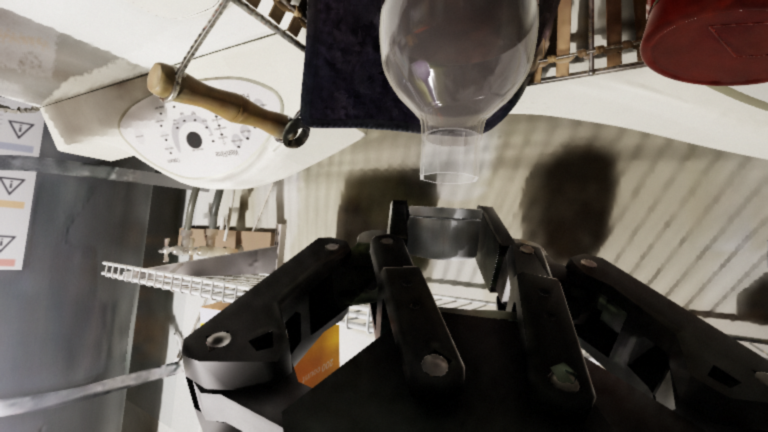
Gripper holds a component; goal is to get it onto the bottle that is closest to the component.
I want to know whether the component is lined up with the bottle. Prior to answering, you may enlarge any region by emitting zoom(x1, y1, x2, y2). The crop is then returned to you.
zoom(380, 110, 540, 270)
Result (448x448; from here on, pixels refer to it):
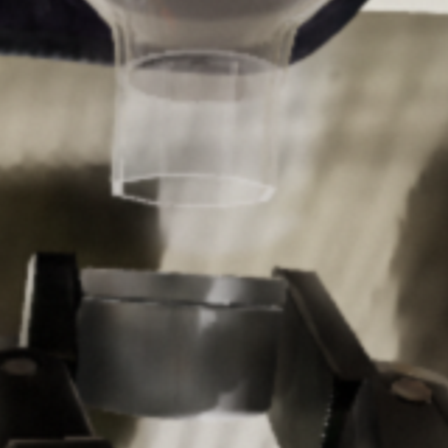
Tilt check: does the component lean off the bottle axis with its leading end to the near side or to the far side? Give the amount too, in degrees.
7.4° to the near side
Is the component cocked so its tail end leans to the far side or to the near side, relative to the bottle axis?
far side
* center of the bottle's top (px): (191, 192)
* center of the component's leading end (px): (182, 273)
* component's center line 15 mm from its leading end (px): (177, 370)
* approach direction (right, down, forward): [0.07, -0.99, 0.09]
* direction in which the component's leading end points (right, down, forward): [0.05, -1.00, -0.04]
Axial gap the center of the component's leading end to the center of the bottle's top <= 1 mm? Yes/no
no
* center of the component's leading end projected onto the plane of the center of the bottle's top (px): (187, 188)
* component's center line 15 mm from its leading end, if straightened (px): (177, 371)
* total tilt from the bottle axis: 7.4°
